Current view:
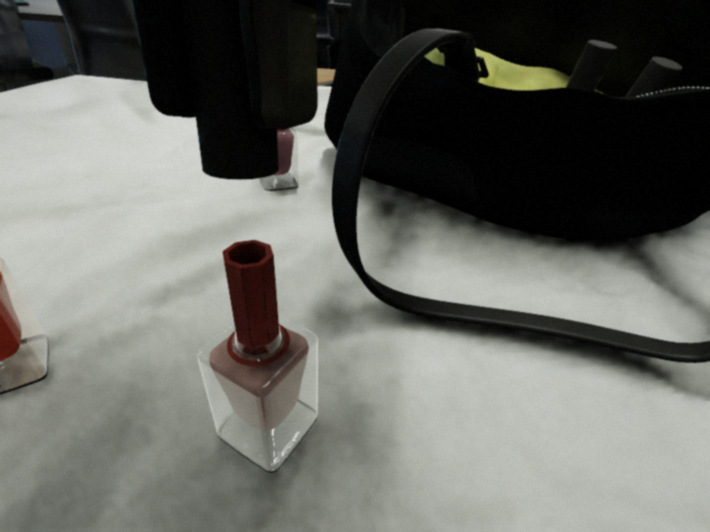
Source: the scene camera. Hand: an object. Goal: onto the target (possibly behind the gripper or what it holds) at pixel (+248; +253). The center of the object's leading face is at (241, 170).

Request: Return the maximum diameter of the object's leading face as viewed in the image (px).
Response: 76 px
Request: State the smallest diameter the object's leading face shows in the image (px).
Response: 18 px
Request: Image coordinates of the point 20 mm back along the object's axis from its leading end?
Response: (233, 73)
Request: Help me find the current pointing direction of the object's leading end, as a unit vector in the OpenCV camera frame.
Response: [-0.05, 0.89, 0.46]
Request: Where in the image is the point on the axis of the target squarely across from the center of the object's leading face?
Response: (238, 178)
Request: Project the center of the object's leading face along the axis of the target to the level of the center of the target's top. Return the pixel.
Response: (250, 242)
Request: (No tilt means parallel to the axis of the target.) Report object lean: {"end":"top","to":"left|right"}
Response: {"end":"top","to":"right"}
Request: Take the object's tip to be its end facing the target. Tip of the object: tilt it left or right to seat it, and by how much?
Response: Right by 1.9°
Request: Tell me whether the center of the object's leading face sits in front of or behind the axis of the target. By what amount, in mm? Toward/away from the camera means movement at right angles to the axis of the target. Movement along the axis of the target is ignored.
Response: behind, 4.8 mm
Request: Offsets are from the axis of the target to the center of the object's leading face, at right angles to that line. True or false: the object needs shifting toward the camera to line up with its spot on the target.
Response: True
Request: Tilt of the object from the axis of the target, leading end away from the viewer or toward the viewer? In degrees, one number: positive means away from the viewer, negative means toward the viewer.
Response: -8.3
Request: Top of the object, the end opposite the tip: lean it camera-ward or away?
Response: Camera-ward
